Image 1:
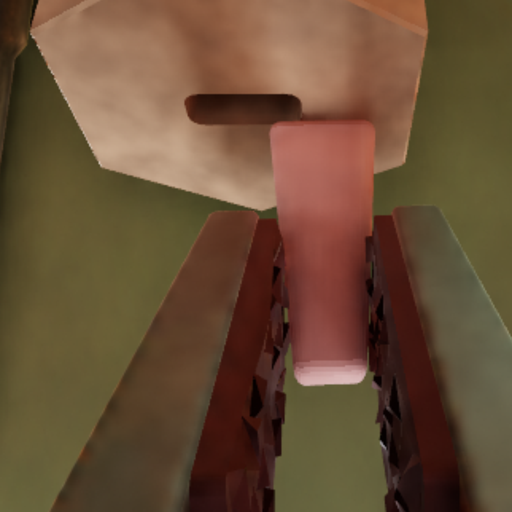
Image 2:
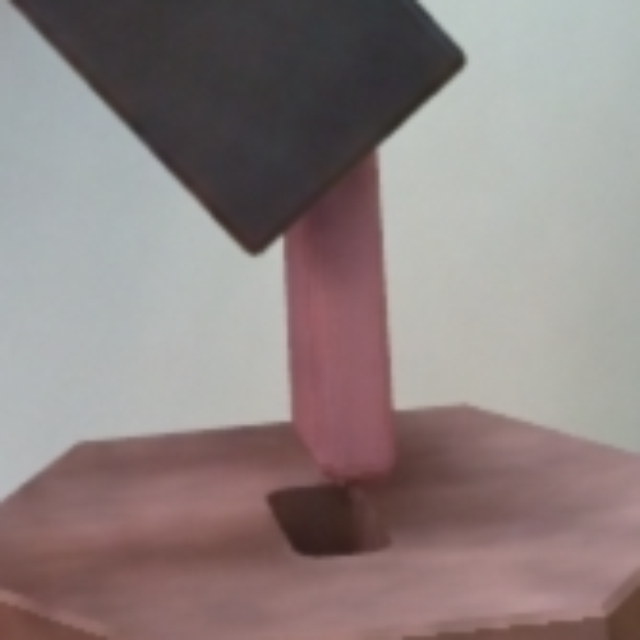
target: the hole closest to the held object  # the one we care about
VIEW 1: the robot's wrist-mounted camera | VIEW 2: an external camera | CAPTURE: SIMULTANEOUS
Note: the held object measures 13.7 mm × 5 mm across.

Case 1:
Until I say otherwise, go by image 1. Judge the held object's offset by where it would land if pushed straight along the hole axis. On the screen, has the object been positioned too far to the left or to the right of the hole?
It has been positioned too far to the right.
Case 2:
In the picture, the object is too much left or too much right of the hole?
Too much right
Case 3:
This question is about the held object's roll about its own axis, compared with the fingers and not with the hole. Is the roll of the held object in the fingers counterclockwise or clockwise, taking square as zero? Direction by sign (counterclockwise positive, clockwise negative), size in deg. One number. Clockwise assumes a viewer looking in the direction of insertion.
-1
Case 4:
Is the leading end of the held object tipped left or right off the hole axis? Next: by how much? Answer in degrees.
1° left
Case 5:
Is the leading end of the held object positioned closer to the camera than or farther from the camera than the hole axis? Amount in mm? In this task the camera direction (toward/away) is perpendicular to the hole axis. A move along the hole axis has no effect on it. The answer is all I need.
2 mm farther
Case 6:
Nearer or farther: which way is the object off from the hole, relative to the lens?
Farther
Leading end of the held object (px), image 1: (322, 127)
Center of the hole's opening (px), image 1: (244, 110)
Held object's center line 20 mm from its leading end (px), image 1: (327, 263)
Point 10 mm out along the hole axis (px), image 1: (240, 174)
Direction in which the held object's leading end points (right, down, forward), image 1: [-0.05, -0.87, 0.49]
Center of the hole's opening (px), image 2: (328, 520)
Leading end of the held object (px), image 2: (344, 458)
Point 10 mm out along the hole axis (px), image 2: (319, 363)
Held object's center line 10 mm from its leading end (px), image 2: (336, 304)
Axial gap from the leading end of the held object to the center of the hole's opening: 1 mm
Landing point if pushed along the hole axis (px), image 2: (344, 469)
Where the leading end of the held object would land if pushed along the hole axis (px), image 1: (322, 123)
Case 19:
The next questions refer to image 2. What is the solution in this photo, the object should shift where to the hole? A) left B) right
A
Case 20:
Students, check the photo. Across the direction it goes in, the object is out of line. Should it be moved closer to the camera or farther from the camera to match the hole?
Closer
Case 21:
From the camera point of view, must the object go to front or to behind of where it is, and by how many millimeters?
To front, 10 mm
